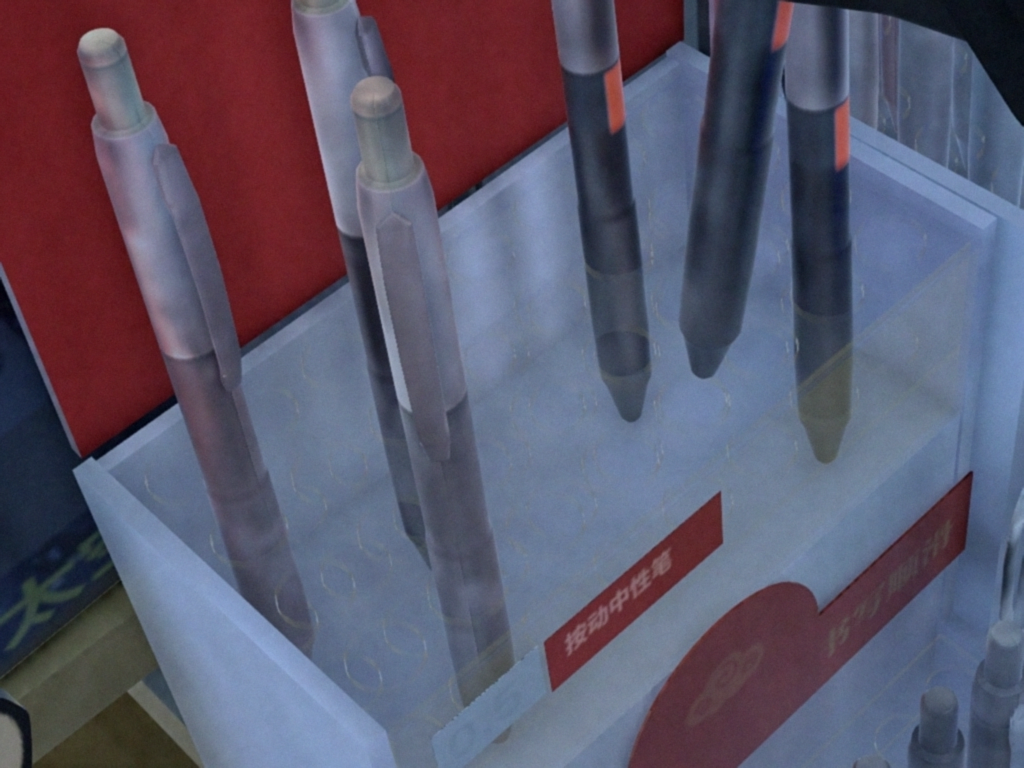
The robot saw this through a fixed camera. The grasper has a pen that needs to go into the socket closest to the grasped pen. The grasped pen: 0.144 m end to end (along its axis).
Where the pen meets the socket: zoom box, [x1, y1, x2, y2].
[560, 240, 830, 510]
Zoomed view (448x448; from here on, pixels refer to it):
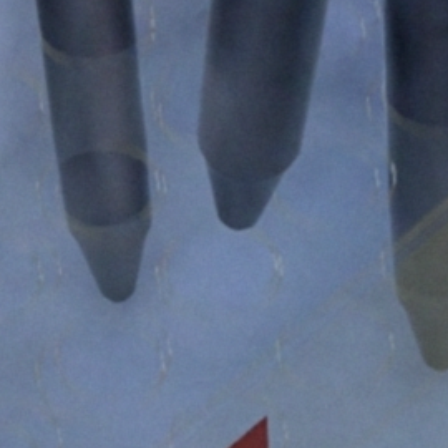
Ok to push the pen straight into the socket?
No. Swing the pen's rear end 6° left and 4° away from the camera, pivoting on its leading end. Shift the pen 2.0 mm left. Then guide it straight in.
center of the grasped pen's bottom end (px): [237, 221]
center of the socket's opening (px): [219, 267]
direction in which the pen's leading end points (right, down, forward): [0.00, 0.59, 0.81]
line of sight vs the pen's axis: 37°
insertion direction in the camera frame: [0.09, 0.65, 0.76]
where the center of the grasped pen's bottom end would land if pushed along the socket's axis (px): [239, 279]
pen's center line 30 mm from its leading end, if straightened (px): [232, 8]
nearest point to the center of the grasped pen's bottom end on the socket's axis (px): [217, 209]
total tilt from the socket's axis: 7°
